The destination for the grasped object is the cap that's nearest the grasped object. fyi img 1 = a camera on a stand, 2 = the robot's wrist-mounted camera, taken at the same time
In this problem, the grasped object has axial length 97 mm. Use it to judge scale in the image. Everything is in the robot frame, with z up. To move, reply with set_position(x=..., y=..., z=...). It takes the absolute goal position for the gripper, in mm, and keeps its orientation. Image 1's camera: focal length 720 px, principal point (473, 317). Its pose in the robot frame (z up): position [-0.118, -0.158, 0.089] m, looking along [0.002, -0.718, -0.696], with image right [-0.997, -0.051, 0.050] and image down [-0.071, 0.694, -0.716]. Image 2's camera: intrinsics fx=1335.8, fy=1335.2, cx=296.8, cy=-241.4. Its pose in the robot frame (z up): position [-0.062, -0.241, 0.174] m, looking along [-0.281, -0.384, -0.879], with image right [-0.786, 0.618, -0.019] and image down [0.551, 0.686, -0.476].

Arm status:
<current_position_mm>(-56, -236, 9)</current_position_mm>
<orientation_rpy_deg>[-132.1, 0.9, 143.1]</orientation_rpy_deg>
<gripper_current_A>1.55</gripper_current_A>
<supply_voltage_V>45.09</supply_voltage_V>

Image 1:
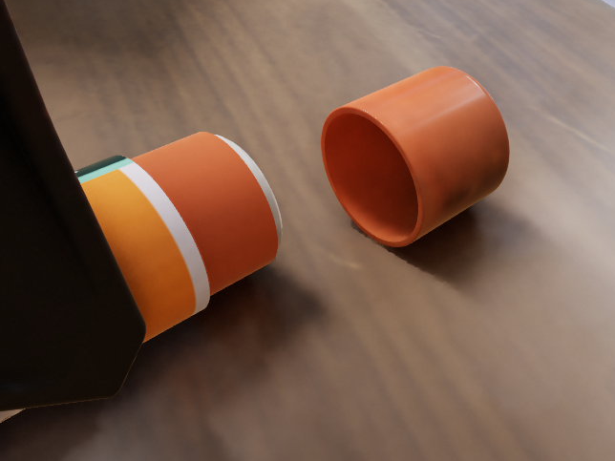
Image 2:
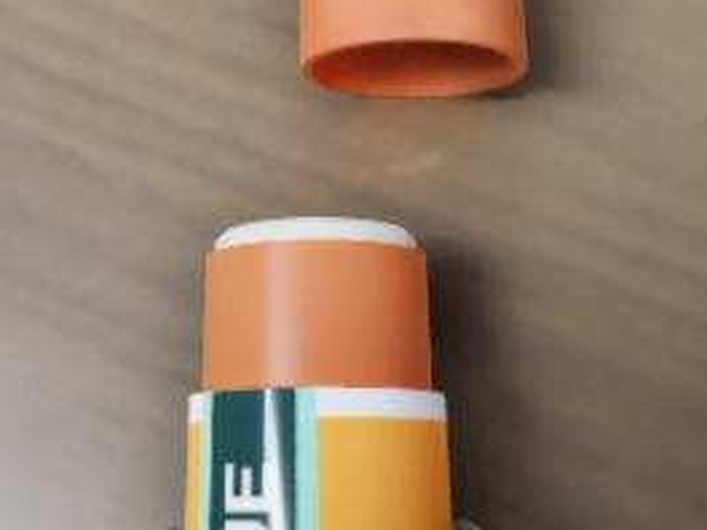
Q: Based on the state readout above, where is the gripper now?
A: (-56, -236, 9)
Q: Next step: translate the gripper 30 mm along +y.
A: set_position(x=-56, y=-206, z=9)
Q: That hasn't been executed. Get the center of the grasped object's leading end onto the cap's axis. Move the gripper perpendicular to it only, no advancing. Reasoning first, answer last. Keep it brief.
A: Now at (-56, -236, 9)
Move by (-9, 7, 0)
x: -56 - 9 = -65
y: -236 + 7 = -229
z: 9 + 0 = 9
Answer: set_position(x=-65, y=-229, z=9)
